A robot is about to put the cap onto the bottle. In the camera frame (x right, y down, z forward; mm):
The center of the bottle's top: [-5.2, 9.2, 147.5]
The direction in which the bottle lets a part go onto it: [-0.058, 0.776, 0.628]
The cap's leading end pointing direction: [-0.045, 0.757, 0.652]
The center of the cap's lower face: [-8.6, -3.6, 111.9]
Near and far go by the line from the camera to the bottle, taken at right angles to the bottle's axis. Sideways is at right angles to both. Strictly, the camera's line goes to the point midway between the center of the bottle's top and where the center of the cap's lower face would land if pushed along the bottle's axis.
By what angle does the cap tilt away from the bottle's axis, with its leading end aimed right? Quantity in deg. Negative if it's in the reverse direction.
1
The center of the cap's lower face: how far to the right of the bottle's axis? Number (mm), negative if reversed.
-5.6
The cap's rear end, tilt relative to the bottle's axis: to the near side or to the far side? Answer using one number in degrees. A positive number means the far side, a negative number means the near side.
-2
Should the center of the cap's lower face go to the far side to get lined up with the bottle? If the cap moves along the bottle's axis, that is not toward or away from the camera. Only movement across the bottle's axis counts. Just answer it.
yes
